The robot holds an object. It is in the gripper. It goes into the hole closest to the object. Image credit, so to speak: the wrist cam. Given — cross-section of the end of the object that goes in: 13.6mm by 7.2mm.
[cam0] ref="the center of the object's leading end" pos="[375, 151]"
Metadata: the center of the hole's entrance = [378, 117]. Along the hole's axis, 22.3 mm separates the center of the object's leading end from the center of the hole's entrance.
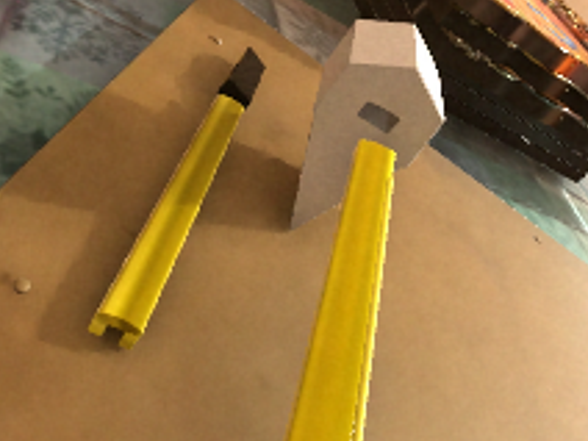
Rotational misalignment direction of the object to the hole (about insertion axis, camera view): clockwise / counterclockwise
counterclockwise
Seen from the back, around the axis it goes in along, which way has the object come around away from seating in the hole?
Counterclockwise
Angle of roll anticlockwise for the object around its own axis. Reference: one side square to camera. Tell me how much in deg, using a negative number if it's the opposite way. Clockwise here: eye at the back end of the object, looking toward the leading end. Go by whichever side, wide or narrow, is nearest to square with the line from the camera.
-12
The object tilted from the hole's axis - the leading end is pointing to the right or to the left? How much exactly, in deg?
5° right
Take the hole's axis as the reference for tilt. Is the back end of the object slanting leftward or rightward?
It slants leftward.
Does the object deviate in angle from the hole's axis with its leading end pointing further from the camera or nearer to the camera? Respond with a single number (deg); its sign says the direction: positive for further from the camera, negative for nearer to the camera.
-6
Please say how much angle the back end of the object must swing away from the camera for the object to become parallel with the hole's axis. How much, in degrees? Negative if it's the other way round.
-6
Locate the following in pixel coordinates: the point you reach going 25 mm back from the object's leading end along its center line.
[365, 202]
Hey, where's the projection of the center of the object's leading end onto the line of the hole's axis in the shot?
[377, 149]
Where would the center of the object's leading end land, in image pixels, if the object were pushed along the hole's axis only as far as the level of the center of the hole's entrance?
[377, 118]
